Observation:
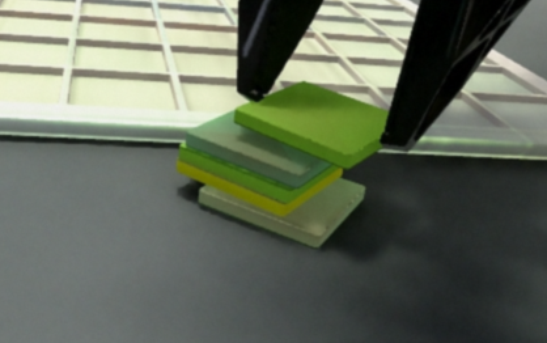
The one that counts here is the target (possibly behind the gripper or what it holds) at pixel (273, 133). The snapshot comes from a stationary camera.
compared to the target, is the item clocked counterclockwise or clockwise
clockwise

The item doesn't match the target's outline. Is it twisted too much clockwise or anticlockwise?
clockwise

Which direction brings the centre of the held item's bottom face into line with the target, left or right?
Left

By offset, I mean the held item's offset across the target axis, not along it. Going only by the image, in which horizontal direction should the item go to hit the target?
Leftward

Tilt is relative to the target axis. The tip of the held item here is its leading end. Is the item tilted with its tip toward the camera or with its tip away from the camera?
It's tilted 2° with its tip away from the camera.

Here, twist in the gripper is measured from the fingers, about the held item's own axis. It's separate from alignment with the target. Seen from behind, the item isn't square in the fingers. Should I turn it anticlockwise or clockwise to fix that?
anticlockwise

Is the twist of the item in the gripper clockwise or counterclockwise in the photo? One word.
clockwise

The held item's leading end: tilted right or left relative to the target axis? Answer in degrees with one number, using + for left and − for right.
0

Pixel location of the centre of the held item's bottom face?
[321, 127]

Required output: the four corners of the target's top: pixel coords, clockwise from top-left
[184, 131], [252, 100], [358, 136], [300, 175]

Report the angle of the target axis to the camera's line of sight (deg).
68 degrees

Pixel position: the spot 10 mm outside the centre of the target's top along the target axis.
[280, 89]

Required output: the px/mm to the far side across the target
1.8

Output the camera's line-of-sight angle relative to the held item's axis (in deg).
67 degrees

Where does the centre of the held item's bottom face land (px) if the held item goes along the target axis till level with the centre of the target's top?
[319, 140]
